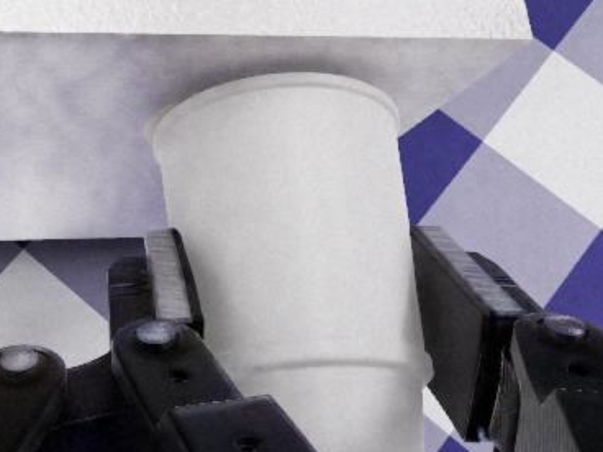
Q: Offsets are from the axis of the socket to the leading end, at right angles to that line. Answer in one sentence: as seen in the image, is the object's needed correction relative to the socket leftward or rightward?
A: Its needed correction is leftward.
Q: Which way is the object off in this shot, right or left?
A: It's off to the right.
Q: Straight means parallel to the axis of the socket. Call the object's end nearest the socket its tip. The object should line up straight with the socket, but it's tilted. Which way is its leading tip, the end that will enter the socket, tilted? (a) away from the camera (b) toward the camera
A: a
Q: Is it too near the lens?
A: Yes
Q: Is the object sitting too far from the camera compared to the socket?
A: No
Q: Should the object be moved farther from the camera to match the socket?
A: Yes
